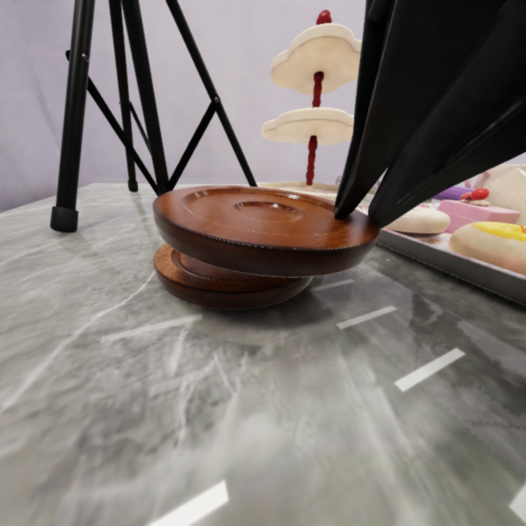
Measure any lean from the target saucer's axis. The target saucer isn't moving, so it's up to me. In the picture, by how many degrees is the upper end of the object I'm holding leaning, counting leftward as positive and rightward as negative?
-3.2°
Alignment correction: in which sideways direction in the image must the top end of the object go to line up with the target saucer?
Left
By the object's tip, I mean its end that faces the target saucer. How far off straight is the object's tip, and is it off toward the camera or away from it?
2.7°, away from the camera
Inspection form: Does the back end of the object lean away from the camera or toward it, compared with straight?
The back end leans 2.7° toward the camera.
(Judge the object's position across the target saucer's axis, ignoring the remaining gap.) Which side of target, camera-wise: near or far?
Near.
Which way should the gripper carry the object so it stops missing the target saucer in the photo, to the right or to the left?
It should carry it to the left.
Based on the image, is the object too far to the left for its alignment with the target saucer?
No
